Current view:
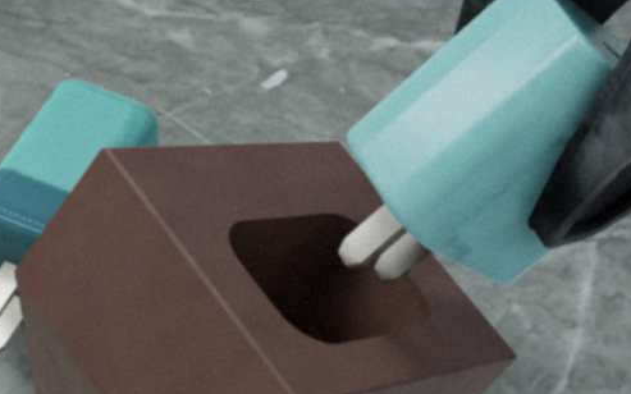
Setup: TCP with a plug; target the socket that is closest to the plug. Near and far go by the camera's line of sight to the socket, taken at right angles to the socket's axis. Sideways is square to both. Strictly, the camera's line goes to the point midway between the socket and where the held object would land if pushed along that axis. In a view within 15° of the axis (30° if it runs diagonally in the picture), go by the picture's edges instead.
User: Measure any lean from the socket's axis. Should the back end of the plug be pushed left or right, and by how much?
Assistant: Left, 9°
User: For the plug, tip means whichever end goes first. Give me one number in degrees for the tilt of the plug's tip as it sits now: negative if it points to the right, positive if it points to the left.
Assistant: +9°
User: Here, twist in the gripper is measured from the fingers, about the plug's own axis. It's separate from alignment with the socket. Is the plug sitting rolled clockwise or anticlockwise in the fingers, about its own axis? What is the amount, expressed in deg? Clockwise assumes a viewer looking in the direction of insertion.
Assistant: Clockwise, 2 degrees
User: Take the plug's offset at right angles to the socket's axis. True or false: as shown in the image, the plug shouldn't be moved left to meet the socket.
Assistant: False
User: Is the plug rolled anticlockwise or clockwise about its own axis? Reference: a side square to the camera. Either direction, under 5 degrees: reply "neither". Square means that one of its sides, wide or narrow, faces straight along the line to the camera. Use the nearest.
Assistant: Clockwise
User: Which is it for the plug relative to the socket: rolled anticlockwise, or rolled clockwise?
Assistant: Clockwise
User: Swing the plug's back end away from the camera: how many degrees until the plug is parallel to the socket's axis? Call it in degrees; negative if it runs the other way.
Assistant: -11
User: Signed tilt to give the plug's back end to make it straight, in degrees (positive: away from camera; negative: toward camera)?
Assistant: -11°
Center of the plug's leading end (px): [361, 269]
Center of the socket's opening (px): [333, 275]
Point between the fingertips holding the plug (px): [549, 159]
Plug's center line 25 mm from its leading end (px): [467, 179]
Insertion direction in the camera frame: [-0.55, 0.68, 0.49]
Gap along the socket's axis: 0.41 cm
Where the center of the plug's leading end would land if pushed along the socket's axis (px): [348, 284]
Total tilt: 14 degrees
